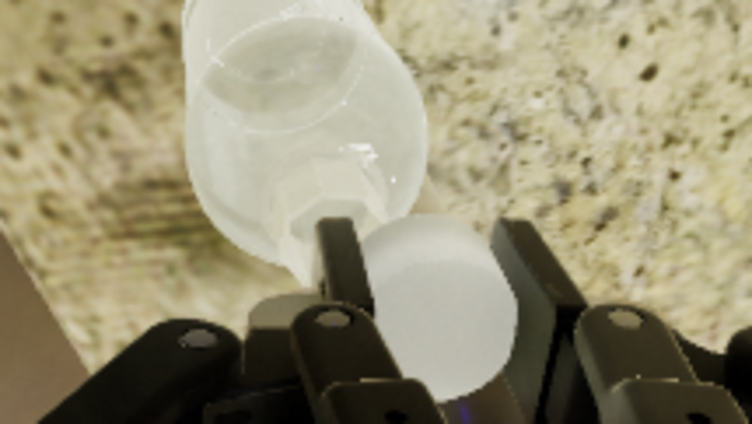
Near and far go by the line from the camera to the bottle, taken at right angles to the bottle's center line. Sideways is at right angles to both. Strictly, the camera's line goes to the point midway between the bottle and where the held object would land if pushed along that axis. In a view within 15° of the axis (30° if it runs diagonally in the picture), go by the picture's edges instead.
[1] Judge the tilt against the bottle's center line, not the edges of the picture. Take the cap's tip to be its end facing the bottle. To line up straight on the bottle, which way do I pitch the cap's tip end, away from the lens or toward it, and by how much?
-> Toward the lens, 6°
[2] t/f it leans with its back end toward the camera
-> true
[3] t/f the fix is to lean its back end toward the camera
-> false
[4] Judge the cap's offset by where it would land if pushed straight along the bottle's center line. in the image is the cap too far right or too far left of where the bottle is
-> too far right
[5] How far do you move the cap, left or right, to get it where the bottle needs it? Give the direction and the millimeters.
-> 12.1 mm left
